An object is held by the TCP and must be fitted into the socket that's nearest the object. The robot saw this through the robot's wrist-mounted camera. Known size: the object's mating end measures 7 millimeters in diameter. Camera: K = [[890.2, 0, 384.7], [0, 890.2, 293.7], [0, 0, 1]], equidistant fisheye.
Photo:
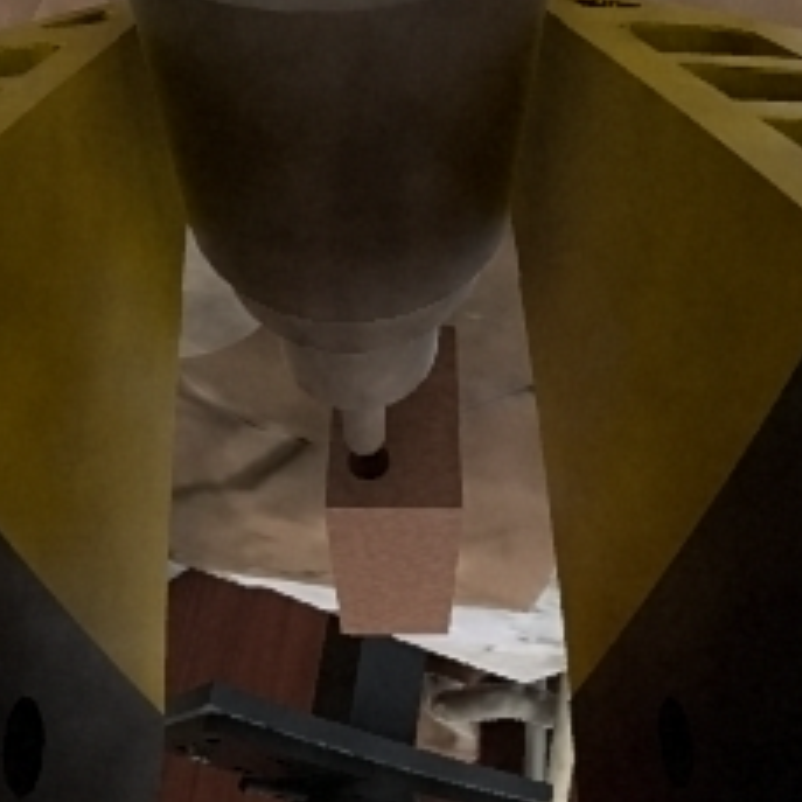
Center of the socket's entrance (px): (368, 461)
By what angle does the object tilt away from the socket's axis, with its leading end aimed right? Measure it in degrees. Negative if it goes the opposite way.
0
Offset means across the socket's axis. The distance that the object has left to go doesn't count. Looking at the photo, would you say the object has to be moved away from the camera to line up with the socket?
No
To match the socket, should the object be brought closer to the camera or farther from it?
Closer
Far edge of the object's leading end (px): (363, 418)
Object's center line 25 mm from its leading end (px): (360, 366)
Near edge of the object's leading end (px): (365, 455)
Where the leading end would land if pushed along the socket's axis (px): (365, 454)
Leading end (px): (364, 436)
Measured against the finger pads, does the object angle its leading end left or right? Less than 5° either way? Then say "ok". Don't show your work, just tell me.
ok
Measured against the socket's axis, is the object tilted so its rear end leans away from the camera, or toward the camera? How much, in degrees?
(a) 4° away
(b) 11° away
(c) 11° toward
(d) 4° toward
c
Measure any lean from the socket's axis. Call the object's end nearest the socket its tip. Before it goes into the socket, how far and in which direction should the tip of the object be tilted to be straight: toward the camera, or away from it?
11° toward the camera
